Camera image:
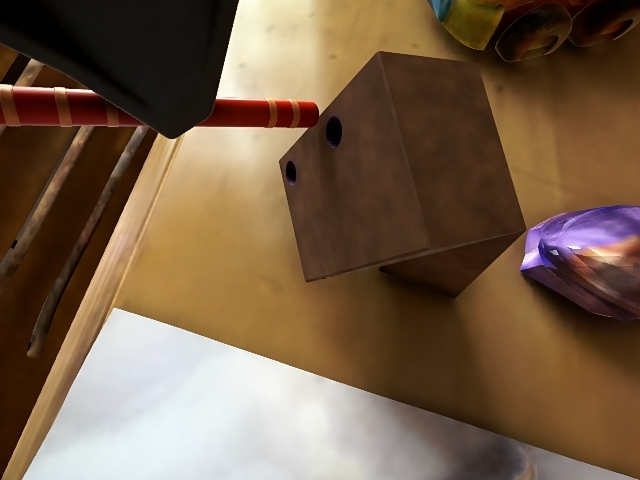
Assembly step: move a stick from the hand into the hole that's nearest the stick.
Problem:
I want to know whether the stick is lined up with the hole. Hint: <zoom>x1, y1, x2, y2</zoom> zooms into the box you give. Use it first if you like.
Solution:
<zoom>200, 0, 400, 200</zoom>
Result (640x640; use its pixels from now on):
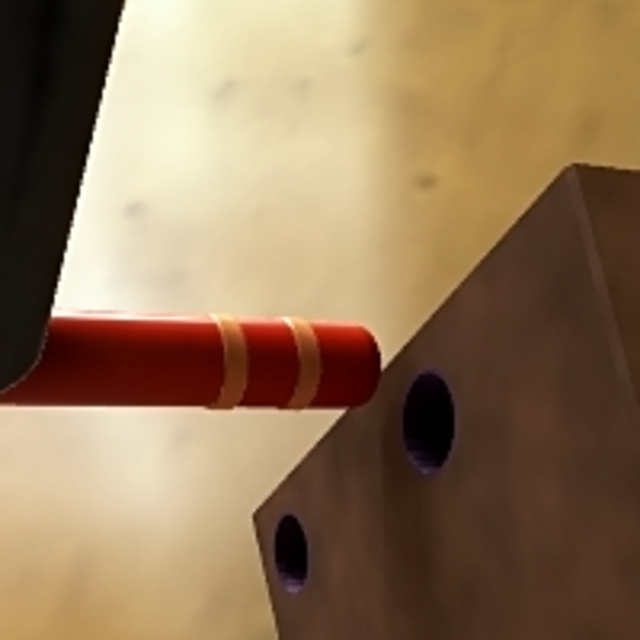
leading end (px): [366, 367]
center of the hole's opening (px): [427, 423]
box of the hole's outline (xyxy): [402, 372, 454, 473]
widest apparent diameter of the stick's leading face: 84 px
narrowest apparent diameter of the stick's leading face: 42 px
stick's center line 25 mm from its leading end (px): [97, 359]
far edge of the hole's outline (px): [402, 422]
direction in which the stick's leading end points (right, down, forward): [0.84, -0.15, 0.52]
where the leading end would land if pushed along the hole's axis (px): [385, 367]

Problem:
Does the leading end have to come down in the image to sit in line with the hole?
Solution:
yes

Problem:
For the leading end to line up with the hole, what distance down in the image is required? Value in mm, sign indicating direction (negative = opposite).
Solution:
4.7

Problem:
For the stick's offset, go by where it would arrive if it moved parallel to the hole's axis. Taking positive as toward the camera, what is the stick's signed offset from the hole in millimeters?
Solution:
-7.4 mm

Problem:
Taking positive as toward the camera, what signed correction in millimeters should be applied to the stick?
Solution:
+7.4 mm

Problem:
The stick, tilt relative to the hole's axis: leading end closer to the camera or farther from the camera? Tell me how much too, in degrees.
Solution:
farther, 3°
